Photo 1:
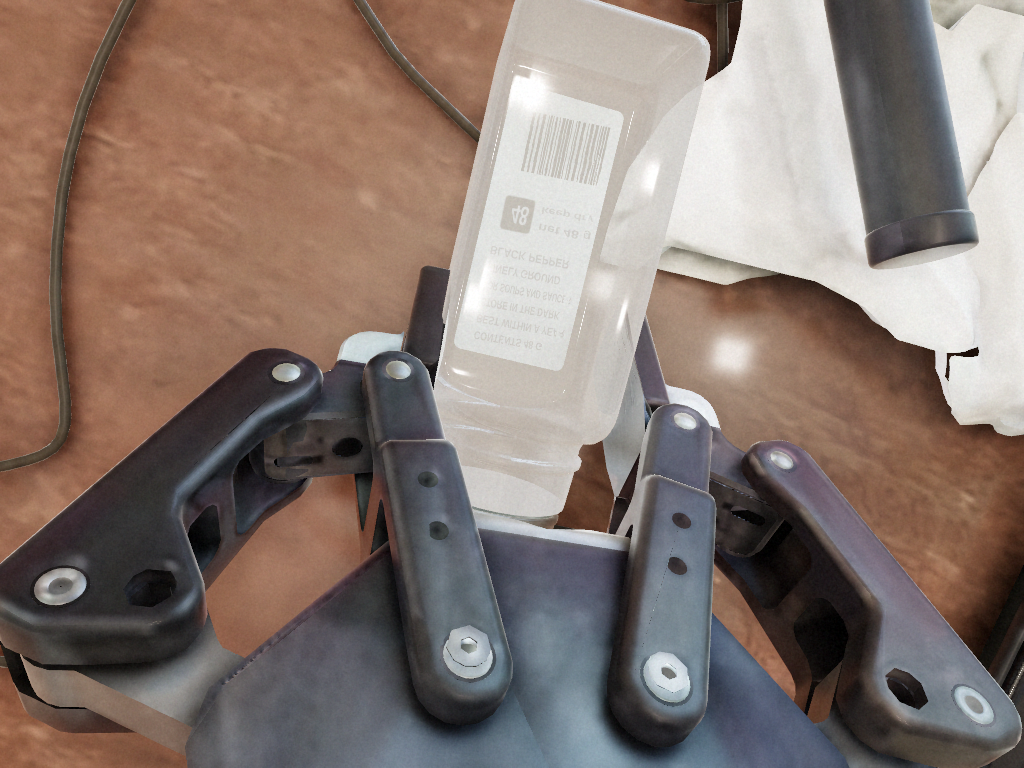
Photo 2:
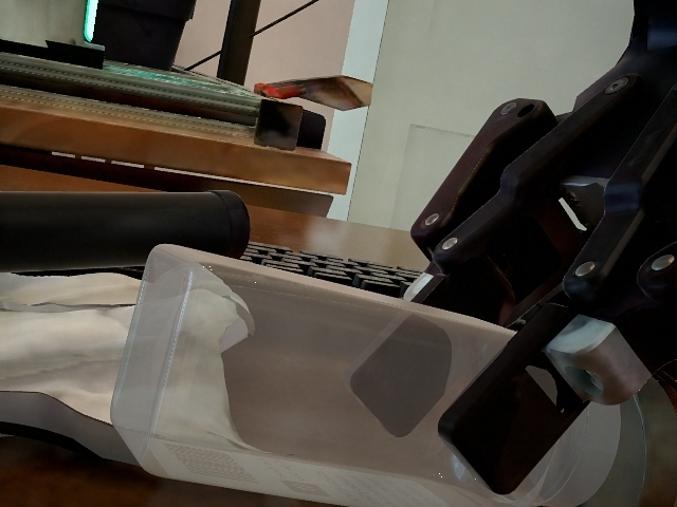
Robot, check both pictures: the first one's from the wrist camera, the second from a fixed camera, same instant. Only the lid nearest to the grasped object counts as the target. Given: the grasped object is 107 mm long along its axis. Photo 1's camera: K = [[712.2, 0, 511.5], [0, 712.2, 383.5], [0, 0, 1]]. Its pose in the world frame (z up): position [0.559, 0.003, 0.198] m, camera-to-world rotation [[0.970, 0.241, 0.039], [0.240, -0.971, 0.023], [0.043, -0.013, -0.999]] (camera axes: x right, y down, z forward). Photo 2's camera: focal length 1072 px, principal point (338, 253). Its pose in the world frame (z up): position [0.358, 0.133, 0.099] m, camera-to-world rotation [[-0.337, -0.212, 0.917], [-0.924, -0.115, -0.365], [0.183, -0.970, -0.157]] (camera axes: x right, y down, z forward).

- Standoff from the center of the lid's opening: 2.5 mm
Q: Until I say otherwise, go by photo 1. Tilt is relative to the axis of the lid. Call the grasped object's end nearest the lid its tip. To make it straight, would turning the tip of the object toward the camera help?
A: Yes
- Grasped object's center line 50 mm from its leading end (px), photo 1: (539, 286)
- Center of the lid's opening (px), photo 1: (469, 493)
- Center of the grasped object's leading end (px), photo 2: (571, 432)
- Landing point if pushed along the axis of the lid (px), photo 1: (487, 499)
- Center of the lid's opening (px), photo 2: (587, 454)
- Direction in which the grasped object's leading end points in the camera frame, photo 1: [-0.23, 0.97, 0.09]
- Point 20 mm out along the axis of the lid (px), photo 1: (488, 414)
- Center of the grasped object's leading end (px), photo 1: (490, 489)
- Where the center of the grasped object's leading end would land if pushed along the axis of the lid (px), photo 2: (580, 433)
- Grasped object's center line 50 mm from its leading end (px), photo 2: (390, 396)
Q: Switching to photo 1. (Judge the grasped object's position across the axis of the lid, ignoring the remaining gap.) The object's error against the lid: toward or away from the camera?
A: Toward
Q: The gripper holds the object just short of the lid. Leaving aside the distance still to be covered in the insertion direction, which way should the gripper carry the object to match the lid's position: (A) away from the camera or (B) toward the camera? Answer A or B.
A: A
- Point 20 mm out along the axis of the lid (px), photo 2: (515, 449)
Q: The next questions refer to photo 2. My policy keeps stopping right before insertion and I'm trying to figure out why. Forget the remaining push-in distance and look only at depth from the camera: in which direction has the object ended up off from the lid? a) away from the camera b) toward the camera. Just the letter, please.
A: a
